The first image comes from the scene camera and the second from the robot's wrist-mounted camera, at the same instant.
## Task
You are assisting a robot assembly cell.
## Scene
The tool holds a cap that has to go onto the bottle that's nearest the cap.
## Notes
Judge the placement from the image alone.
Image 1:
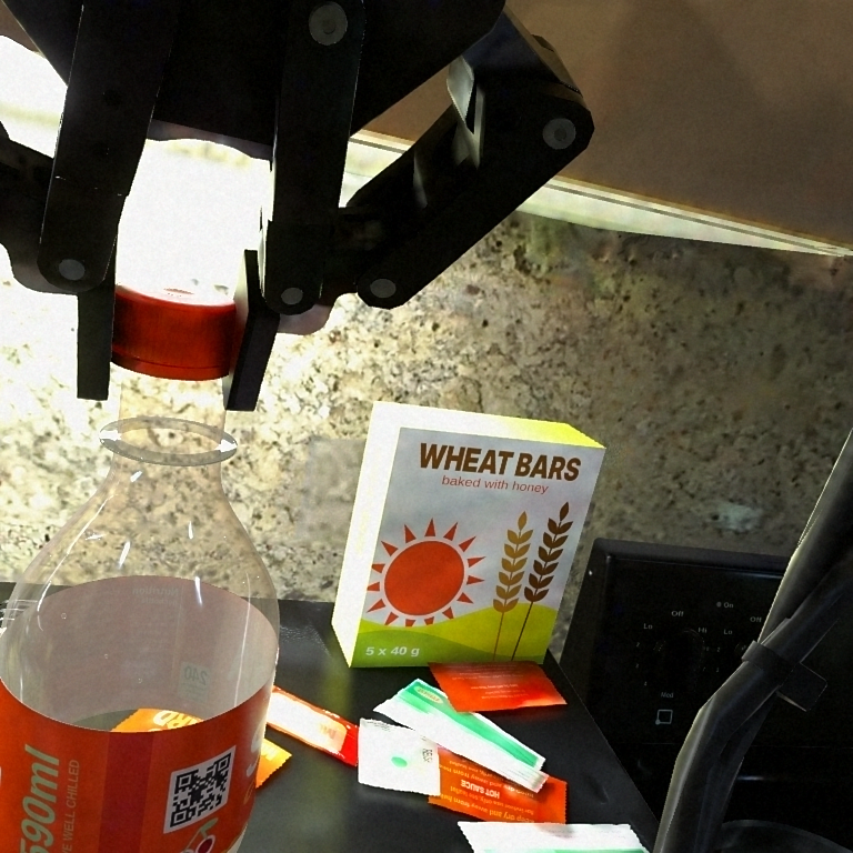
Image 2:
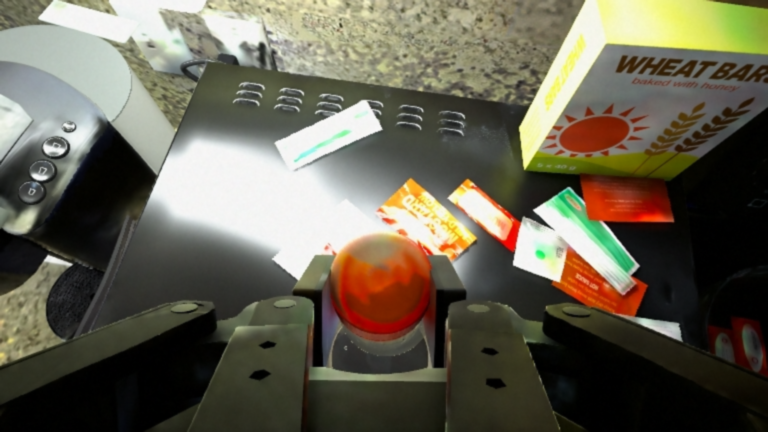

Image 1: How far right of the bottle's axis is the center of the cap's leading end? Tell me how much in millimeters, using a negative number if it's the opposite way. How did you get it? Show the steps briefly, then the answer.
Lower end at (170, 360), bottle at (170, 436)
Gap along the axis ≈ 19.3 mm
Pushed straight on, it lands at (162, 435)
Its miss has a component of 8.3 px left
Scale that way ≈ 4.21 px/mm
Offset = 8.3 / 4.21 = 2.0 mm
So: -2.0
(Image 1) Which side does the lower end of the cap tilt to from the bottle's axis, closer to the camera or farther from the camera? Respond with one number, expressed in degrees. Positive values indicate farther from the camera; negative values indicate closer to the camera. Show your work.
If it were straight, the cap would be seen about 76° from end-on
It's seen about 73° from end-on
Its tail end leans 76 - 73 = 3° closer to the camera, so its lower end points farther from the camera
So: 3
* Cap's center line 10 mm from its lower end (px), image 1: (175, 321)
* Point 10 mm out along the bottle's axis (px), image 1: (175, 398)
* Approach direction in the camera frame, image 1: [-0.20, 0.94, 0.27]
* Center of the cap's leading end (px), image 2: (380, 291)
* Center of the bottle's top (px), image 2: (385, 306)
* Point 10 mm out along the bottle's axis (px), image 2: (386, 299)
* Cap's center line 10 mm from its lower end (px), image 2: (381, 284)
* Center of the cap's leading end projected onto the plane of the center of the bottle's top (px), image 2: (380, 305)
